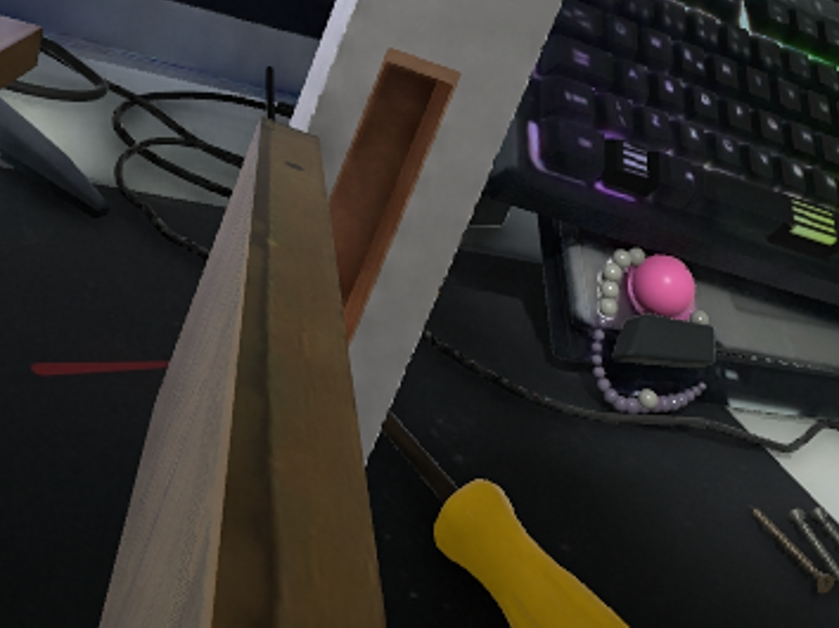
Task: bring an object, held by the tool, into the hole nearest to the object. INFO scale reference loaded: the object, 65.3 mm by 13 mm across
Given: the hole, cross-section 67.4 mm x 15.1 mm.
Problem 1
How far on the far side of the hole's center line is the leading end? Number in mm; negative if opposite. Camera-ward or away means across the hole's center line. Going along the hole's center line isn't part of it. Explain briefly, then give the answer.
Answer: Leading end at [236, 271], hole at [364, 212]
Gap along the axis ≈ 13.0 mm
Pushed straight in, it lands at [241, 242]
Its miss has a component of 36.4 px to the far side
Scale that way ≈ 4.25 px/mm
Offset = 36.4 / 4.25 = 8.6 mm
Final answer: 8.6
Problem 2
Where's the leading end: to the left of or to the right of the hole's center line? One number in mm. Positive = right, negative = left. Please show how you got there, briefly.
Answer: Leading end at [236, 271], hole at [364, 212]
Gap along the axis ≈ 13.0 mm
Pushed straight in, it lands at [241, 242]
Its miss has a component of 121.9 px left
Scale that way ≈ 4.58 px/mm
Offset = 121.9 / 4.58 = 26.6 mm
Final answer: -26.6
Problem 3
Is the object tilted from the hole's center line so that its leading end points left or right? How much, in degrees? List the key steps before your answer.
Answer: Leading end at [236, 271]
50 mm back along its center line: [223, 379]
If it were straight, that would be at [213, 421]
The difference has a component of 8.5 px right
At about 6.11 px/mm, that's 8.5 / 6.11 = 1.4 mm
Its back end leans asin(1.4 / 50) = 2° that way, so its leading end points left
Final answer: 2° left
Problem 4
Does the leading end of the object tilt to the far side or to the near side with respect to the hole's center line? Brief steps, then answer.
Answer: If it were straight, the object would be seen about 28° from end-on
It's seen about 20° from end-on
Its back end leans 28 - 20 = 8° to the near side, so its leading end points to the far side
Final answer: far side
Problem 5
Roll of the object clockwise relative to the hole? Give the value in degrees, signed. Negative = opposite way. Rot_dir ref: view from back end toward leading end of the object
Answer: 0
